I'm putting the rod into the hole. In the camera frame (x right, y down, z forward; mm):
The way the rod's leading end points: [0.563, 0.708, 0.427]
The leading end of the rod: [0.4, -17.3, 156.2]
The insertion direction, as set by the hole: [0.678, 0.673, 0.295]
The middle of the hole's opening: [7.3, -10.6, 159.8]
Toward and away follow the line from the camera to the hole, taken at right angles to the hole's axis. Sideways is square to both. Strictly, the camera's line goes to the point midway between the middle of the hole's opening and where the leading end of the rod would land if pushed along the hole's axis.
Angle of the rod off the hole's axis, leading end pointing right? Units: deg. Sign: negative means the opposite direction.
-7

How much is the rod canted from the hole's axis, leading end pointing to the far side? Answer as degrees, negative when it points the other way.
+8

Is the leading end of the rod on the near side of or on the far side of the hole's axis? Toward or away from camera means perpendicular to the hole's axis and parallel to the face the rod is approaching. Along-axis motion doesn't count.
Near side
